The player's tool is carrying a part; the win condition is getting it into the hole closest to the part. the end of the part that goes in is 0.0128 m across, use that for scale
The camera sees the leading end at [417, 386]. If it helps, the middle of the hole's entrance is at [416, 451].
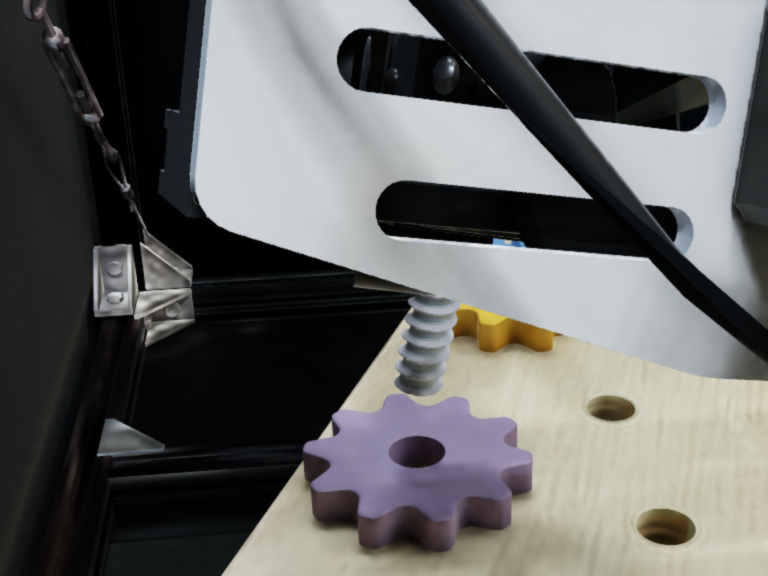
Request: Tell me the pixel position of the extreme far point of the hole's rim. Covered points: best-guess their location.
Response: [416, 435]
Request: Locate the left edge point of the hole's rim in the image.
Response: [388, 451]
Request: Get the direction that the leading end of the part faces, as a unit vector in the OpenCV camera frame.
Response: [-0.17, 0.90, 0.40]
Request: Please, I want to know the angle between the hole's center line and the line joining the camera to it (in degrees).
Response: 56 deg
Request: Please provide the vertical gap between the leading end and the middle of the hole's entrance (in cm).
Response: 1.99 cm
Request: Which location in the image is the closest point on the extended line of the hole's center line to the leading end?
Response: [414, 378]
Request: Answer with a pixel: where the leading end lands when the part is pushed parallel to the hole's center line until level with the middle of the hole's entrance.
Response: [419, 460]
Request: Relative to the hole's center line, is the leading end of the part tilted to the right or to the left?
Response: left
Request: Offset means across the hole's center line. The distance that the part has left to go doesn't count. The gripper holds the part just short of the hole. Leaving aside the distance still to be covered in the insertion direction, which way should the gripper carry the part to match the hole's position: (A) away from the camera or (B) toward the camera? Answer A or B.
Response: A
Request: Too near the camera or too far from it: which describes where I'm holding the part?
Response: Too near the camera.
